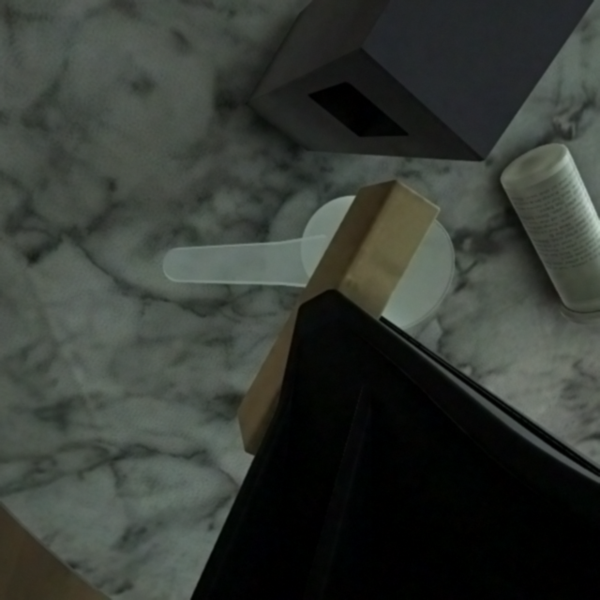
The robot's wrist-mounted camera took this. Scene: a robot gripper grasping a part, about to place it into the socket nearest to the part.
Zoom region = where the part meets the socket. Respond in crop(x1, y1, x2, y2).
crop(260, 20, 570, 330)
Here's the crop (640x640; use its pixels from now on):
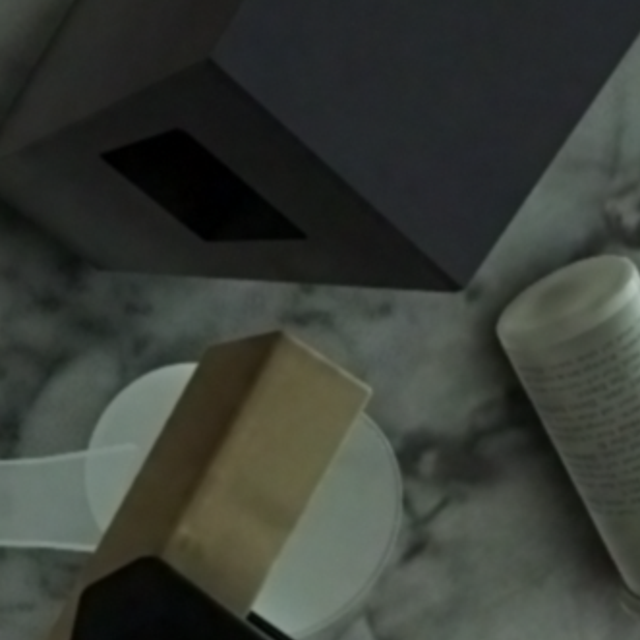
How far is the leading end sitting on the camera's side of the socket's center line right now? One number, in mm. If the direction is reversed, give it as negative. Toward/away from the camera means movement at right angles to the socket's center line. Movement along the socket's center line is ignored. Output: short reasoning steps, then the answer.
Leading end at (285, 364), socket at (194, 193)
Gap along the axis ≈ 7.2 mm
Pushed straight in, it lands at (318, 315)
Its miss has a component of 33.2 px away from the camera
Scale that way ≈ 2.17 px/mm
Offset = 33.2 / 2.17 = 15.3 mm
Answer: -15.3
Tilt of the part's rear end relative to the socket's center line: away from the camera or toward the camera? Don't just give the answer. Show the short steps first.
If it were straight, the part would be seen about 80° from end-on
It's seen about 76° from end-on
Its rear end leans 80 - 76 = 4° toward the camera, so its leading end points away from the camera
Answer: toward
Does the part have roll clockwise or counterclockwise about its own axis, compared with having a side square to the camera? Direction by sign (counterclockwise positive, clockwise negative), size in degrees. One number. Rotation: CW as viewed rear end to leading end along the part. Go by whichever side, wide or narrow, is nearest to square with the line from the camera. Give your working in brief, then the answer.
Across its leading end, its midline runs from (241, 335) to (329, 392)
Square to the camera, that would run from (236, 338) to (335, 390)
So it's rolled about 20° clockwise
Answer: -20
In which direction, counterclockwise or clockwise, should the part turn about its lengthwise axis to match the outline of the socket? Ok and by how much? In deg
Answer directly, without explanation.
8° clockwise
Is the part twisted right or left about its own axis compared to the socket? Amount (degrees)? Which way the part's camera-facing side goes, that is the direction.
8° left
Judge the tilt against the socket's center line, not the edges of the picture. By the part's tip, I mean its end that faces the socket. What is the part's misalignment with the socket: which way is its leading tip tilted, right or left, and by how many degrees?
Left, 4 degrees
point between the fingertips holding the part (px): (164, 595)
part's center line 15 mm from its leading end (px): (228, 467)
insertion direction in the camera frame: [0.54, -0.83, -0.13]
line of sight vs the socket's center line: 75°
